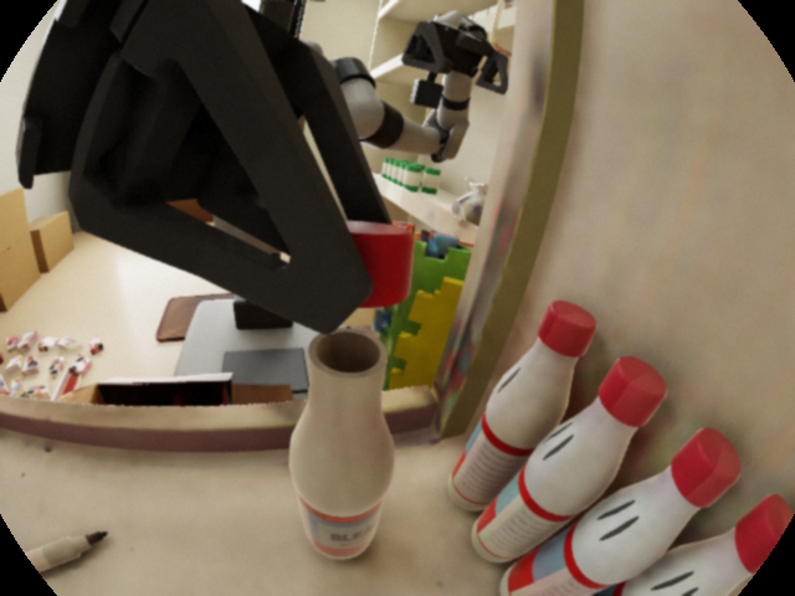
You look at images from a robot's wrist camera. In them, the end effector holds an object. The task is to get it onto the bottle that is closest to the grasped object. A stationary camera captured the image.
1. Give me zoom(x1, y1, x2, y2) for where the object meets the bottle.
zoom(260, 160, 500, 400)
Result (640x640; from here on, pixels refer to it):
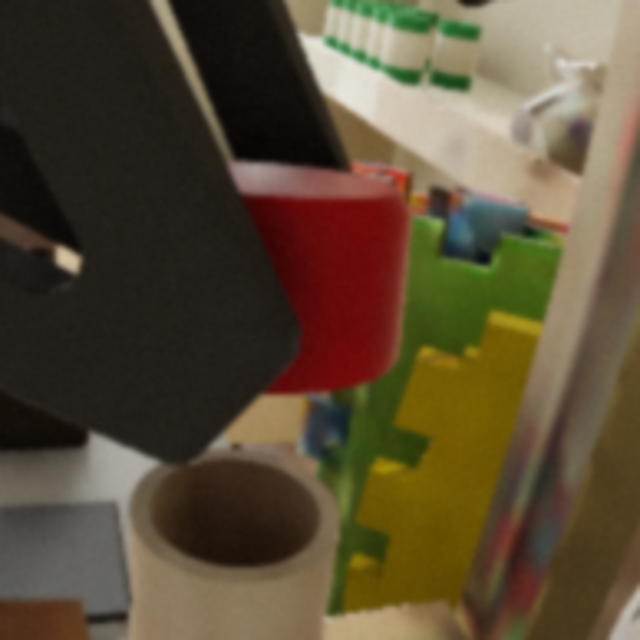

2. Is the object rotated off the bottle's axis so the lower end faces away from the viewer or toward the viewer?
Toward

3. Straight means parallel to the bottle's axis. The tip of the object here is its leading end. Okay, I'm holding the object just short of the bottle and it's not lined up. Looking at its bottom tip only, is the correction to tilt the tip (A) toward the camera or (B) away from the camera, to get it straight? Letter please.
B
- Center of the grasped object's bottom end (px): (255, 341)
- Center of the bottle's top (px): (235, 509)
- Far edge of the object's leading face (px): (259, 302)
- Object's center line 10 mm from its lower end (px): (263, 228)
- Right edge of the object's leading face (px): (397, 350)
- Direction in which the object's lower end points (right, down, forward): [-0.10, 0.94, 0.33]
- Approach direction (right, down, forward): [-0.15, 0.87, 0.47]
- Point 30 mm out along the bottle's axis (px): (262, 218)
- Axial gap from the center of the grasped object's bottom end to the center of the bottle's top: 18.8 mm
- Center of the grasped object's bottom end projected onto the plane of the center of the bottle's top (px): (240, 509)
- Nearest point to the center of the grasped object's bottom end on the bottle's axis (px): (249, 340)
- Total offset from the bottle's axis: 0.5 mm
